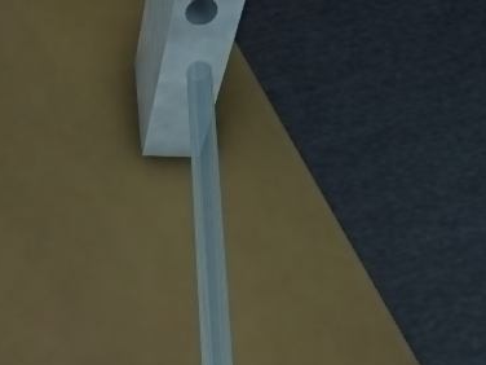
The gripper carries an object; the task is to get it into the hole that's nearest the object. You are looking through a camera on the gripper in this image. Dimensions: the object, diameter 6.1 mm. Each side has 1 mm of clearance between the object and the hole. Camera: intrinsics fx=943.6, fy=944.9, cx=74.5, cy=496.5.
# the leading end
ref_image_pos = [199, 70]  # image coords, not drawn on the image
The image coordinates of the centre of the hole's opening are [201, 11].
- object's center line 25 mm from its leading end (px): [203, 146]
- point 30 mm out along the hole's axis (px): [211, 105]
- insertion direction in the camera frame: [-0.03, -0.93, 0.36]
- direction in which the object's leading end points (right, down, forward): [0.01, -0.90, 0.43]
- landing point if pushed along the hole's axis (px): [193, 13]
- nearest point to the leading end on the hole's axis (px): [207, 69]
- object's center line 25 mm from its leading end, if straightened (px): [208, 152]
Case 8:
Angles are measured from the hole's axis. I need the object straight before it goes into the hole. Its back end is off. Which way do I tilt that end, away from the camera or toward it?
Away from the camera.
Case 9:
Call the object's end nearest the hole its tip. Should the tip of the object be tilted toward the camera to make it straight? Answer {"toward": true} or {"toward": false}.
{"toward": true}
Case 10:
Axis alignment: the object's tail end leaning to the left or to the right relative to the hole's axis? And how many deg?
1.7° left
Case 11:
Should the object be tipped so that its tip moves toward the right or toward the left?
Its tip should move toward the left.
